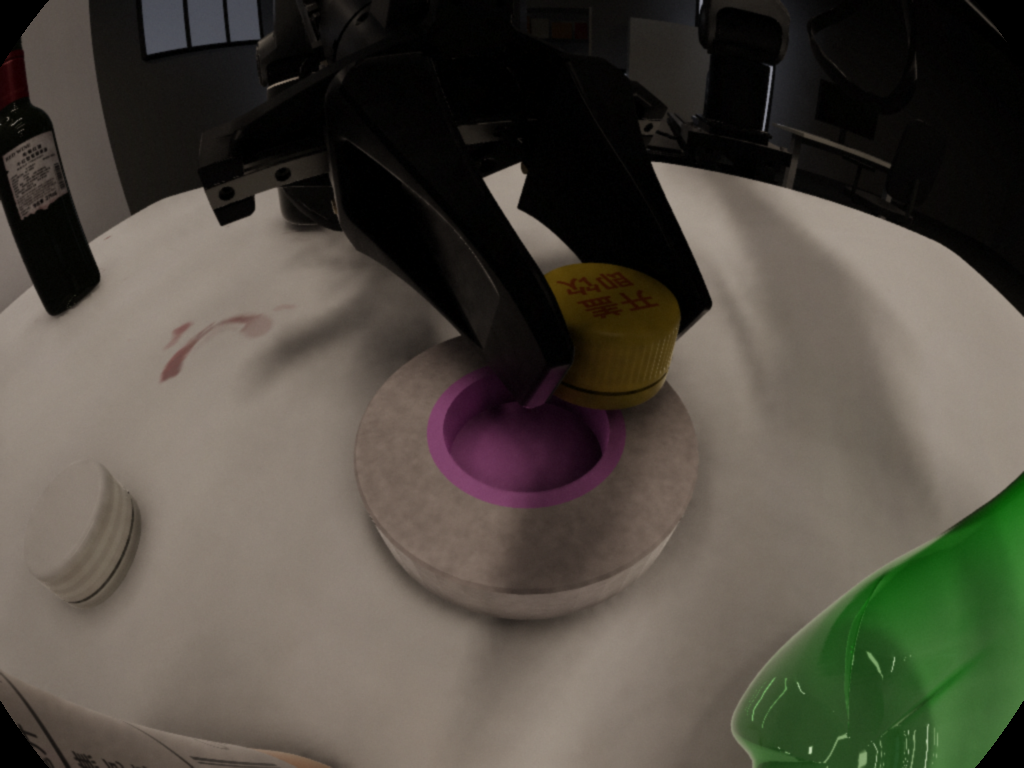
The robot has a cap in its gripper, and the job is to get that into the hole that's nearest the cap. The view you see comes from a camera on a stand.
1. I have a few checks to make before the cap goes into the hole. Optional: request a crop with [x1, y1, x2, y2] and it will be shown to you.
[290, 120, 800, 630]
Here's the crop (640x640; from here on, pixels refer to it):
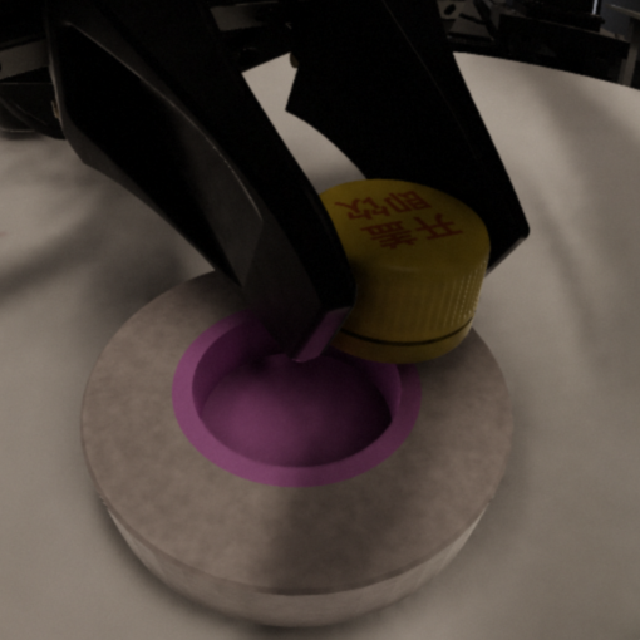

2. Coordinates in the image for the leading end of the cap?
(386, 301)

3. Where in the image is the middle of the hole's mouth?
(296, 379)

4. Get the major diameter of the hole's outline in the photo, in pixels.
209 px

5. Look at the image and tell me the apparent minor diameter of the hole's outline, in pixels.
154 px

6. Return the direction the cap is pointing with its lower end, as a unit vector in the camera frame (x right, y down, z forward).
[0.00, 0.74, 0.67]

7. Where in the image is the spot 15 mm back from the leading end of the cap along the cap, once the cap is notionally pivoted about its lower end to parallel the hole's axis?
(395, 226)

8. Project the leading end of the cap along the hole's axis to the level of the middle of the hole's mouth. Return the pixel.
(383, 317)

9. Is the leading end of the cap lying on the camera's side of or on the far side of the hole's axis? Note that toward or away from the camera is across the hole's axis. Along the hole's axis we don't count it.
Far side

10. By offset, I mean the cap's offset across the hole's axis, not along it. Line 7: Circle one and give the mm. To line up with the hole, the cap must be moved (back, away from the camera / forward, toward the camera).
Forward, toward the camera, 16.9 mm
